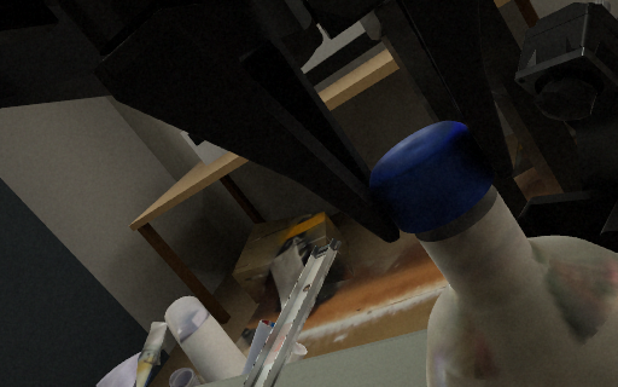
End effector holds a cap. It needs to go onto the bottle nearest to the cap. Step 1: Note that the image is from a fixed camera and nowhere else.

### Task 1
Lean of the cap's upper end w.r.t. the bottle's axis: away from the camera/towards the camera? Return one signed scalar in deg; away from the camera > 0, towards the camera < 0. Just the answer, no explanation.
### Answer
-1
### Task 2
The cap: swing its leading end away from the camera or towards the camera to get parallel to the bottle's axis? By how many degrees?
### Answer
towards, 1 degree
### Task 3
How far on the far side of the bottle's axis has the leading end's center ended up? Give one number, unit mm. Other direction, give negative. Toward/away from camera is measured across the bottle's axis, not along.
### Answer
-1.7
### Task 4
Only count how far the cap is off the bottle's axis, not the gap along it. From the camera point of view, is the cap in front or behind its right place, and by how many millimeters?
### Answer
In front, 1.7 mm
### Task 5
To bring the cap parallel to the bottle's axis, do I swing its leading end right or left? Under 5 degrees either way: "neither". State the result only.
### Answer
neither
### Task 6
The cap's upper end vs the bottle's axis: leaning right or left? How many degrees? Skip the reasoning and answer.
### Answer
left, 1 degree
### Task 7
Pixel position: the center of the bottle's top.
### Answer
(453, 211)
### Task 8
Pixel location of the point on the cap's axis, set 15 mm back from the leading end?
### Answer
(412, 151)
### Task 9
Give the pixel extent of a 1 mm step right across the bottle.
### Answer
3.9
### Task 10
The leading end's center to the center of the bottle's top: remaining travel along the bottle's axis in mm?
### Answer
5.9 mm
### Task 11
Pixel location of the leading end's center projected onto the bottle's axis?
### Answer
(442, 194)
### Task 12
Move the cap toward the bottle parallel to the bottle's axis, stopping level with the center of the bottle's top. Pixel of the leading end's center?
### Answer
(454, 214)
